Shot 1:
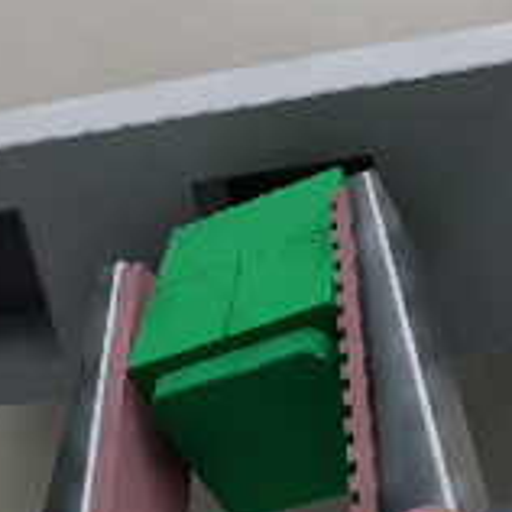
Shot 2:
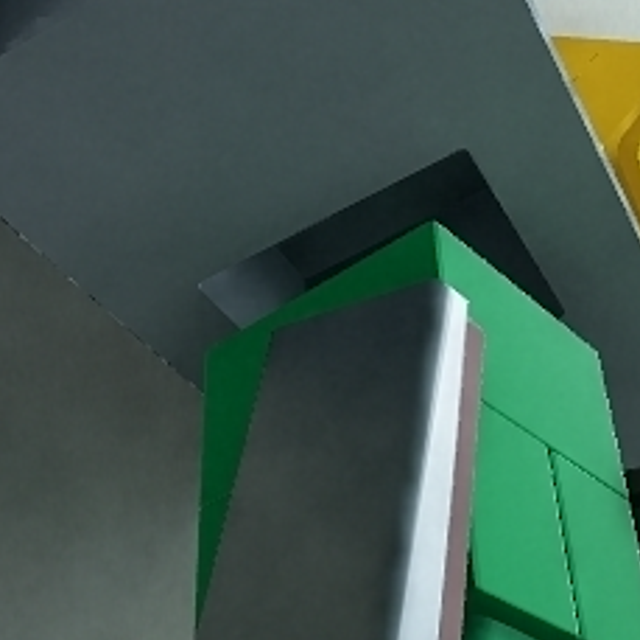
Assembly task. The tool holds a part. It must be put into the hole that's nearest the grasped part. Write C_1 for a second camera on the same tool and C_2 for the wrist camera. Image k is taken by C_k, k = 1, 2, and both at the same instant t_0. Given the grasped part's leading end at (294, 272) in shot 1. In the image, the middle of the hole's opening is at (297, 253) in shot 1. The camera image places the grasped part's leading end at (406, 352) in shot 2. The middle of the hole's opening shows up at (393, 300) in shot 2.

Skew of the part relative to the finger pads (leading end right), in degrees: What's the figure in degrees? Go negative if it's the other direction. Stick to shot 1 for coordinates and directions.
0
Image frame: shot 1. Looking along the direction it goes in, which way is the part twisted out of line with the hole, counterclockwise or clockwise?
It's twisted 14° counterclockwise out of line.
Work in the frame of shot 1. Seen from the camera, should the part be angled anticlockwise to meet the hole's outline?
No
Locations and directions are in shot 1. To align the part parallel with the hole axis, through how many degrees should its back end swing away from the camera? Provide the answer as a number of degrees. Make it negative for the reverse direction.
-8
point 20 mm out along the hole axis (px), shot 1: (284, 302)
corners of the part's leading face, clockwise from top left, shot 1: (171, 230), (340, 165), (414, 310), (254, 365)
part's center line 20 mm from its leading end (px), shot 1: (285, 342)
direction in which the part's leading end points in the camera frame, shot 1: [0.06, -0.39, 0.92]
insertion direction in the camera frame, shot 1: [0.09, -0.24, 0.97]
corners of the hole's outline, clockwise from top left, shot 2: (195, 284), (465, 146), (566, 313), (336, 423)
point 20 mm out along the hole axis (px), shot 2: (433, 438)
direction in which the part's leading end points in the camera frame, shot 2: [-0.09, -0.78, 0.62]
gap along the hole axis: 8 mm
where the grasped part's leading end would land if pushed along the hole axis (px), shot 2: (392, 302)
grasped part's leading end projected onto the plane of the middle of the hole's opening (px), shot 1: (299, 255)
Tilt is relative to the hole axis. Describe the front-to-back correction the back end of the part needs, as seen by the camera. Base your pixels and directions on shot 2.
Leaning toward the camera
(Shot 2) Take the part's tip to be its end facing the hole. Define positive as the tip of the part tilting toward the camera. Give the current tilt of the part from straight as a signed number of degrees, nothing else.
2
